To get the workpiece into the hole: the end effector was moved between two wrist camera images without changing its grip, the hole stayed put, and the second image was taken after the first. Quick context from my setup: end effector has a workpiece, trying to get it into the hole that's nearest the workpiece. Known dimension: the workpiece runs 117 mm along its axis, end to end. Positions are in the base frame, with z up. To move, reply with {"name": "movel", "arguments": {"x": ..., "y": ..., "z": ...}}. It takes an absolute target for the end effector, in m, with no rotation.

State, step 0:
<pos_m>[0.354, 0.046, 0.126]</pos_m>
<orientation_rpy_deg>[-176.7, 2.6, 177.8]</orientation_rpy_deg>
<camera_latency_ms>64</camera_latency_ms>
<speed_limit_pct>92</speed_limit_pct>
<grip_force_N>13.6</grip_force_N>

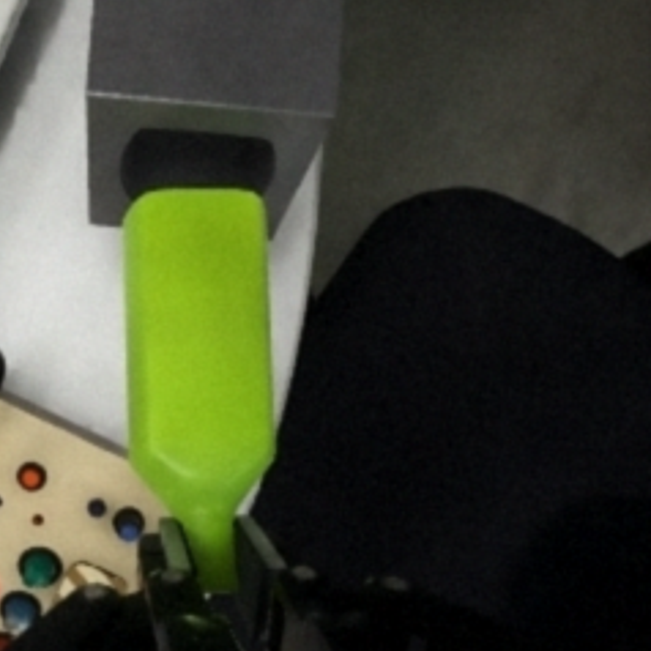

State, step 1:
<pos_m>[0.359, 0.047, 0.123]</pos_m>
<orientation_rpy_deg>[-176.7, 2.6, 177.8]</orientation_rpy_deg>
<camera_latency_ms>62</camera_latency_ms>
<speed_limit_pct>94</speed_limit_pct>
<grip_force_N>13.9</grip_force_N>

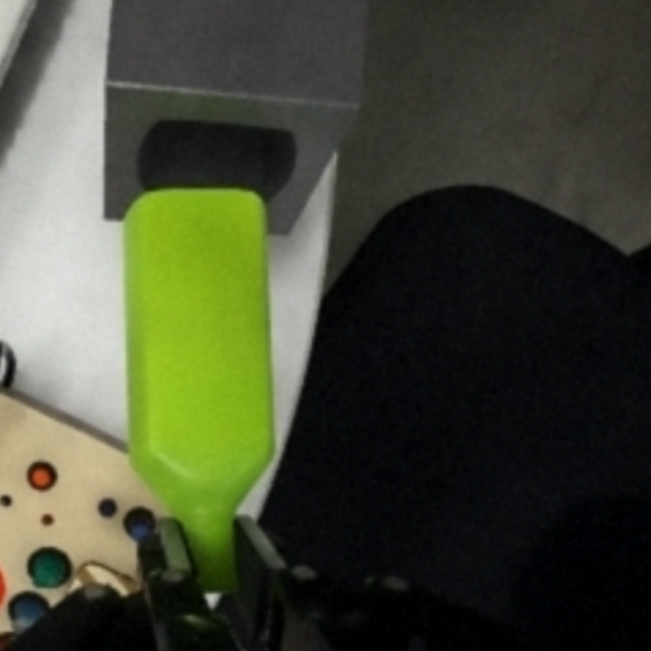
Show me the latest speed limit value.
94%
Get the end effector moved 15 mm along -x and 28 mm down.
{"name": "movel", "arguments": {"x": 0.344, "y": 0.047, "z": 0.095}}
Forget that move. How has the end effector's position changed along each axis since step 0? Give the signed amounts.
[0.005, 0.001, -0.003]
